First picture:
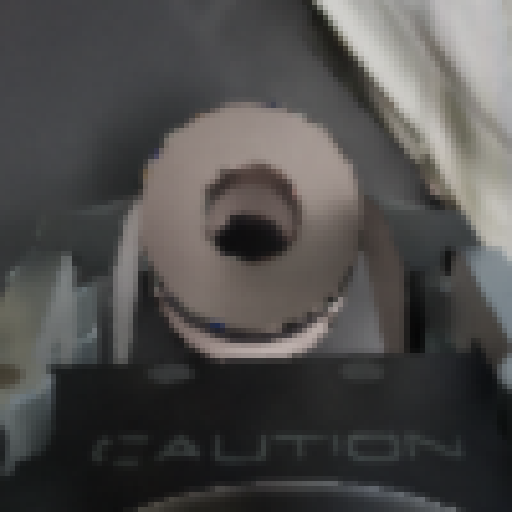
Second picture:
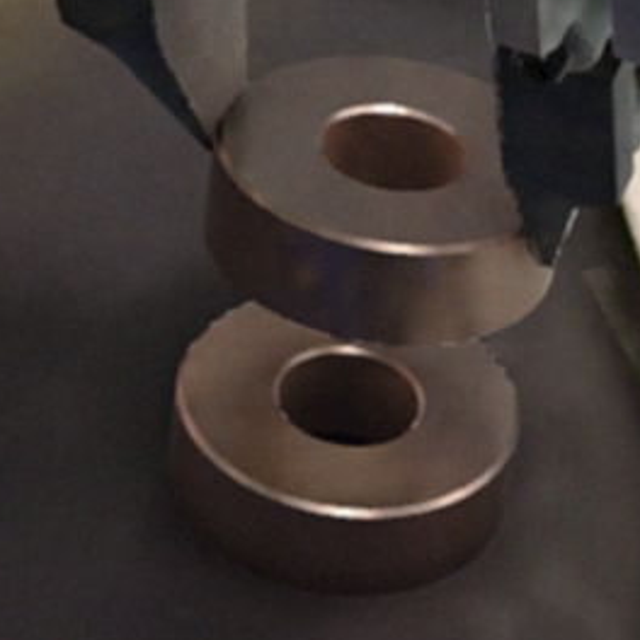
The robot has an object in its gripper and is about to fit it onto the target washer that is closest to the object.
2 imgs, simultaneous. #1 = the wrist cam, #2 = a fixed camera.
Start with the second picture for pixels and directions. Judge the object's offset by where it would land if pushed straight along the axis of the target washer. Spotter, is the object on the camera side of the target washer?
No
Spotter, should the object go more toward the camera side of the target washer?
Yes
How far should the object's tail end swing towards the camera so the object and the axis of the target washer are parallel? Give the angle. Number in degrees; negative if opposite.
+5
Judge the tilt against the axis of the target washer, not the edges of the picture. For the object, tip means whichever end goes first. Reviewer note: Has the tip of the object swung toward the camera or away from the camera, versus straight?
The tip has swung 5° toward the camera.
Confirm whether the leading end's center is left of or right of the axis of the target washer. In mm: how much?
right, 1 mm
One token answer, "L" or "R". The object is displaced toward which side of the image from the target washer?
R
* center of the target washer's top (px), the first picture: [248, 259]
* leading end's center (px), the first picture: [250, 229]
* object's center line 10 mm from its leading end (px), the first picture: [250, 216]
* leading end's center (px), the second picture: [377, 247]
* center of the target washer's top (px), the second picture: [349, 395]
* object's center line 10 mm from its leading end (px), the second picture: [389, 174]
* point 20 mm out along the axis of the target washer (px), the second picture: [368, 262]
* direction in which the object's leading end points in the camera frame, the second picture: [-0.11, 0.82, 0.56]
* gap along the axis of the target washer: 20 mm
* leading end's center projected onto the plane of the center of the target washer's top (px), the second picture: [357, 379]
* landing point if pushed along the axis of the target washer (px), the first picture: [247, 242]
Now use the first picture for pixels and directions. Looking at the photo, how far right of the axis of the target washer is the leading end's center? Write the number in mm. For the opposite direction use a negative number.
0
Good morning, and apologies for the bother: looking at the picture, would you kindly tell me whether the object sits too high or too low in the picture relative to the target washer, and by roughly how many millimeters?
Too high, by 3 mm
